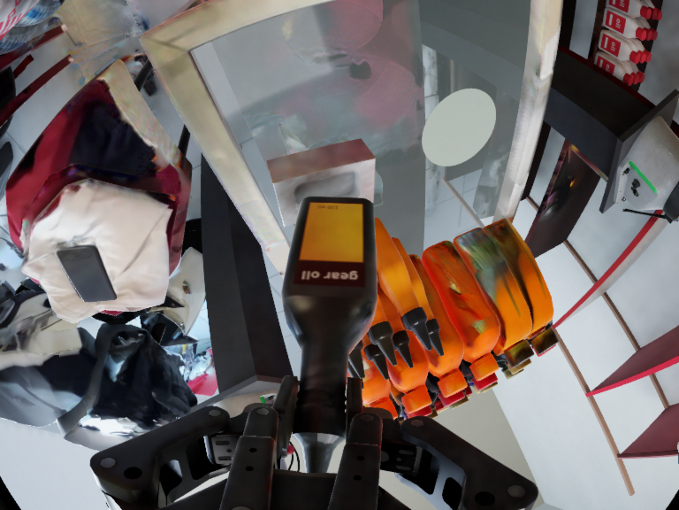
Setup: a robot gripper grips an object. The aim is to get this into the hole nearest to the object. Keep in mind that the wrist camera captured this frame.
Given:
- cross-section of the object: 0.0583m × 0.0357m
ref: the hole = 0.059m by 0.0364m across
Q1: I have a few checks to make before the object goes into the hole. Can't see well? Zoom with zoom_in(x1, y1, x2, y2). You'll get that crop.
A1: zoom_in(240, 140, 590, 490)
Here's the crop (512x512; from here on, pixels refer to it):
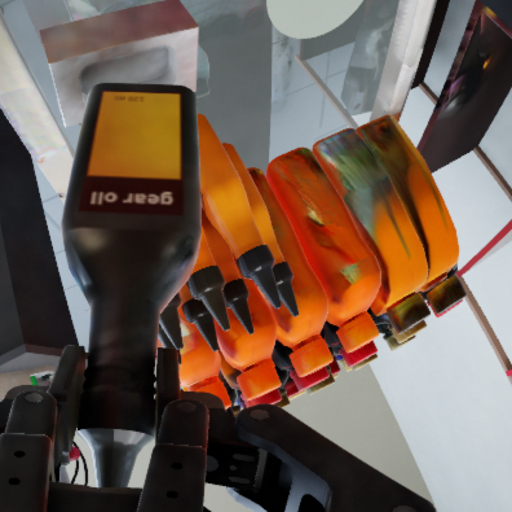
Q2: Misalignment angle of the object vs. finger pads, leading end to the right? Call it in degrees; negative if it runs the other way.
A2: 1
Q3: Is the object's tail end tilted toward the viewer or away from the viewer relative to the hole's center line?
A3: toward
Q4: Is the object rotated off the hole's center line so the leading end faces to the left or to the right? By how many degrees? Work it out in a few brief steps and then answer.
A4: Leading end at (142, 106)
50 mm back along its center line: (136, 172)
If it were straight, that would be at (174, 175)
The difference has a component of 32.5 px to the left
At about 2.09 px/mm, that's 32.5 / 2.09 = 15.6 mm
Its tail end leans asin(15.6 / 50) = 18° that way, so its leading end points to the right
Final answer: right, 18°
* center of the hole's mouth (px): (129, 77)
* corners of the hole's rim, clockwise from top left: (76, 67), (176, 42), (176, 88), (85, 112)
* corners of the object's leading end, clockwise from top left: (90, 80), (194, 84), (190, 130), (94, 127)
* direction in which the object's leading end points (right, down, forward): [0.05, -0.72, 0.70]
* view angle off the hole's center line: 43°
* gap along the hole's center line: 24.6 mm
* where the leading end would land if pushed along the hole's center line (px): (129, 78)
